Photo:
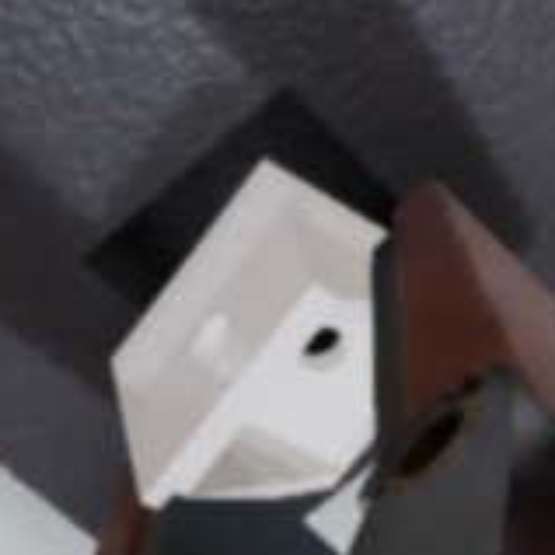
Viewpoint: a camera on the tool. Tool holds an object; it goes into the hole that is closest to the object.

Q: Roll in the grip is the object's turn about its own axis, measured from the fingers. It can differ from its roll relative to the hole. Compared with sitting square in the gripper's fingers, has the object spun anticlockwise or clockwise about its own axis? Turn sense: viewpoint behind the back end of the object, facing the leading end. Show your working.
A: Across its leading end, its midline runs from (221, 417) to (374, 223)
Square in the fingers, that would run from (206, 407) to (389, 234)
So it's rolled about 9° anticlockwise
=> anticlockwise
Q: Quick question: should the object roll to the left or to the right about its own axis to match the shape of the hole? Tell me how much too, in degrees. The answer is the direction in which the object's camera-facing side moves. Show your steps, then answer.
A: Across its leading end, its midline runs from (221, 417) to (374, 223)
Matched to the hole, that would run from (199, 402) to (395, 240)
So it's rolled about 13° to the left
=> 13° right
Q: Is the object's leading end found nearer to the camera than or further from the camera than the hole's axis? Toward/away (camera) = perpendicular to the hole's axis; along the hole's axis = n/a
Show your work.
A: Leading end at (296, 322), hole at (273, 261)
Gap along the axis ≈ 4.5 mm
Pushed straight in, it lands at (286, 295)
Its miss has a component of 36.0 px further from the camera
Scale that way ≈ 10.44 px/mm
Offset = 36.0 / 10.44 = 3.4 mm
=> further
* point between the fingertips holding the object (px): (367, 426)
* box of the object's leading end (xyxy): [110, 157, 478, 470]
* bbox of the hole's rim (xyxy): [80, 83, 458, 422]
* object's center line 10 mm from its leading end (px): (320, 388)
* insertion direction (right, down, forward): [-0.21, -0.53, 0.82]
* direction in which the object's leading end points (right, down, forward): [-0.21, -0.53, 0.82]
